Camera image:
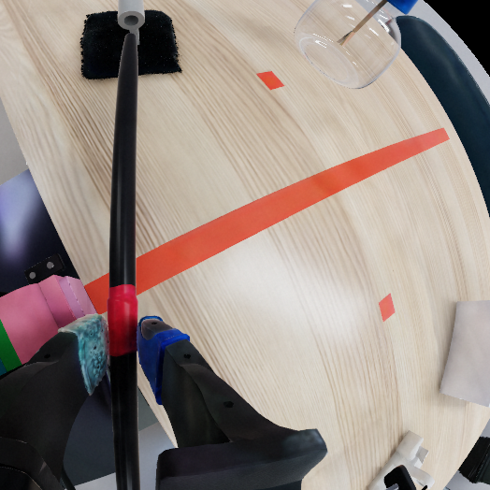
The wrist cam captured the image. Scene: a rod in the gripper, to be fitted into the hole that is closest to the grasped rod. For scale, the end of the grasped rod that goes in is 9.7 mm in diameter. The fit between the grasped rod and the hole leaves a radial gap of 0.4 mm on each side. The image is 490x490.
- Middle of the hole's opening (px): (131, 20)
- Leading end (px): (130, 35)
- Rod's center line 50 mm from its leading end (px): (127, 78)
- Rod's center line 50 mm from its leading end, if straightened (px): (132, 81)
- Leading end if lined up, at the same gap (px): (131, 35)
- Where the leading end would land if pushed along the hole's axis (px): (130, 20)
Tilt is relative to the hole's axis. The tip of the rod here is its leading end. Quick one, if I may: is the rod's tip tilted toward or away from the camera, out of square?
Away
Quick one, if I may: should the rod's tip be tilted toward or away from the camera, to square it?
Toward
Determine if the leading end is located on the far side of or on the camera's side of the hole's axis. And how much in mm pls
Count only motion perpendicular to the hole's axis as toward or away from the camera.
0 mm
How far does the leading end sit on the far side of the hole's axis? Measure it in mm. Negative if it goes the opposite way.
0
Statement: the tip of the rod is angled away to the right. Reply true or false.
true
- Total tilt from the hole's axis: 5°
